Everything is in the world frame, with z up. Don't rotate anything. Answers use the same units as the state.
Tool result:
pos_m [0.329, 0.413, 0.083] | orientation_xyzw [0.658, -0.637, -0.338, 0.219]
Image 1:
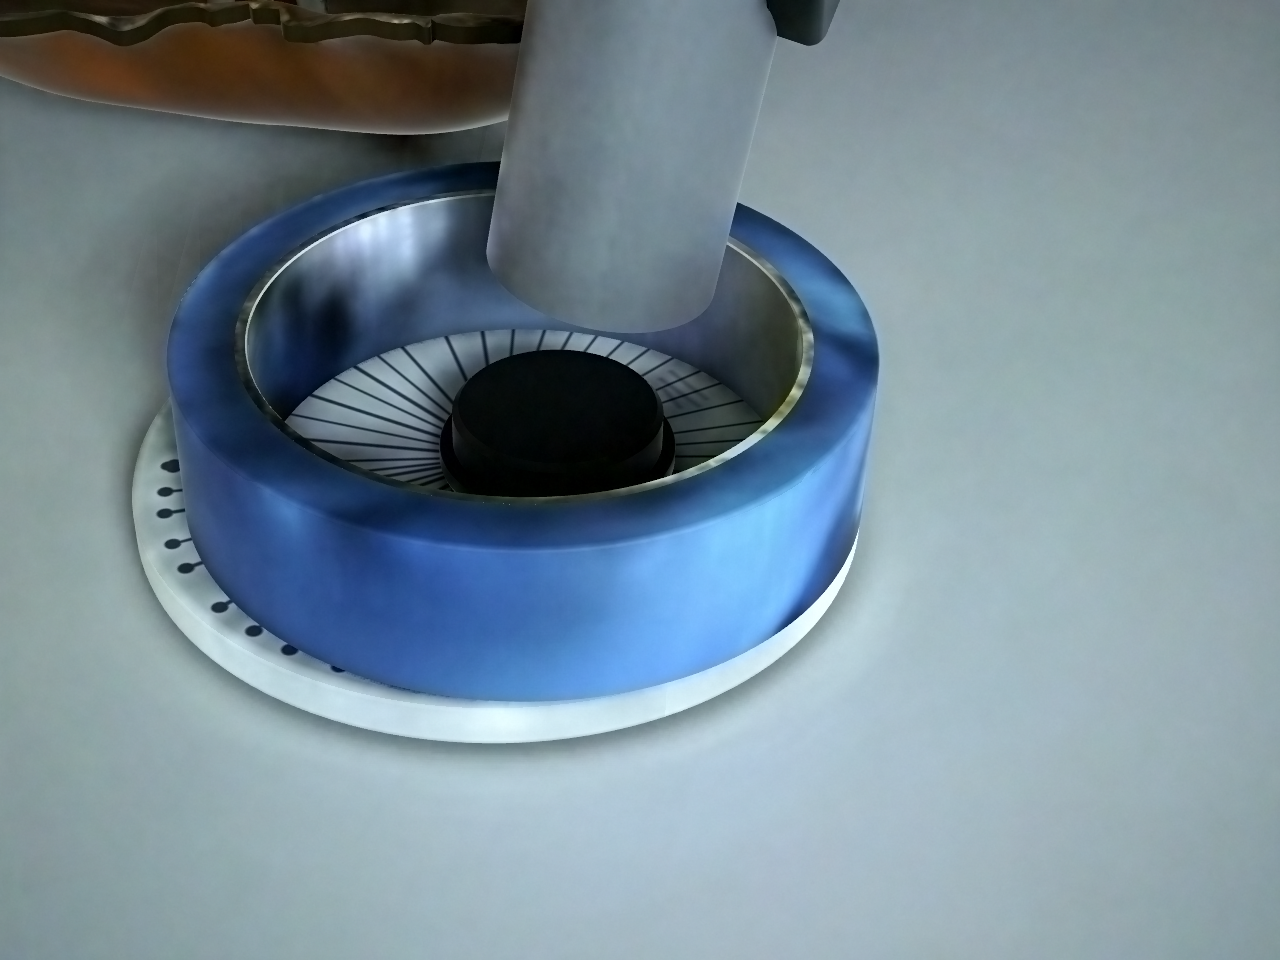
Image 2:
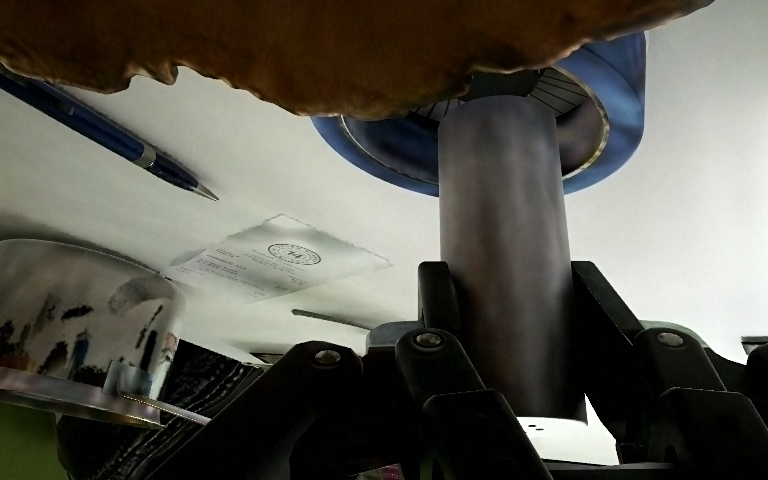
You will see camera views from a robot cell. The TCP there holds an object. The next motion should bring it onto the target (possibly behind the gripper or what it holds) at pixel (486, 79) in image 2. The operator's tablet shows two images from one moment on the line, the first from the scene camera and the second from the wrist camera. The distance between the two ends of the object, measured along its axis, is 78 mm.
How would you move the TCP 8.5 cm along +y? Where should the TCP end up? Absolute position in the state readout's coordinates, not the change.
[0.329, 0.498, 0.083]
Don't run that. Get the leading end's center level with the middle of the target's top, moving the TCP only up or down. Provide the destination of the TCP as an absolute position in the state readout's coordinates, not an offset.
[0.329, 0.413, 0.063]
